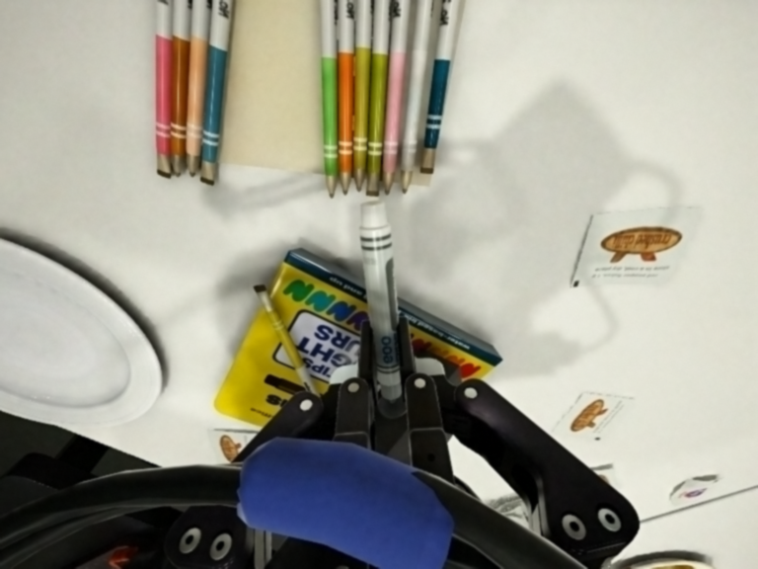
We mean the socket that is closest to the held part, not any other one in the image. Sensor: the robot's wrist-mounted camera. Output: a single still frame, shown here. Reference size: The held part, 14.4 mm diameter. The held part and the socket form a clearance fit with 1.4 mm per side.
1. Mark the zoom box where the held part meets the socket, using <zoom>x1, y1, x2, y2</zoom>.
<zoom>320, 320, 460, 460</zoom>
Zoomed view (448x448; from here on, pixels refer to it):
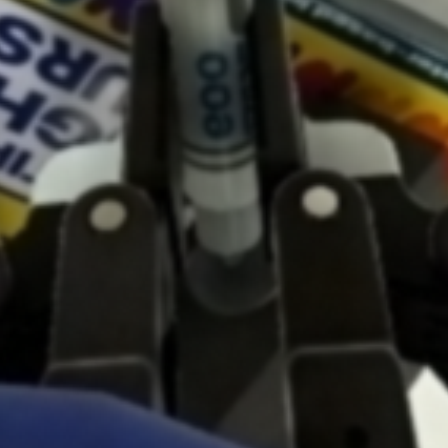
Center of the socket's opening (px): (235, 267)
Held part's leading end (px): (232, 263)
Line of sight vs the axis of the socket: 38°
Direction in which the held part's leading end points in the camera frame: [0.10, 0.91, 0.40]
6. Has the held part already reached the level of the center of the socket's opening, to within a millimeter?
Yes
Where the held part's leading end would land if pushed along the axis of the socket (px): (233, 265)
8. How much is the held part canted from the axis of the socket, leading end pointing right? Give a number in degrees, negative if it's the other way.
-7
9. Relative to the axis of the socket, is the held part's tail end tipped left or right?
Right
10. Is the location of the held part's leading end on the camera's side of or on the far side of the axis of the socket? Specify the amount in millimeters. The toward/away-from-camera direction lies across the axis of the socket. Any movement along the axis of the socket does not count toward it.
Far side, 0.5 mm
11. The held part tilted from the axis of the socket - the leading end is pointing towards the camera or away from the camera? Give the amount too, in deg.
Towards, 7°
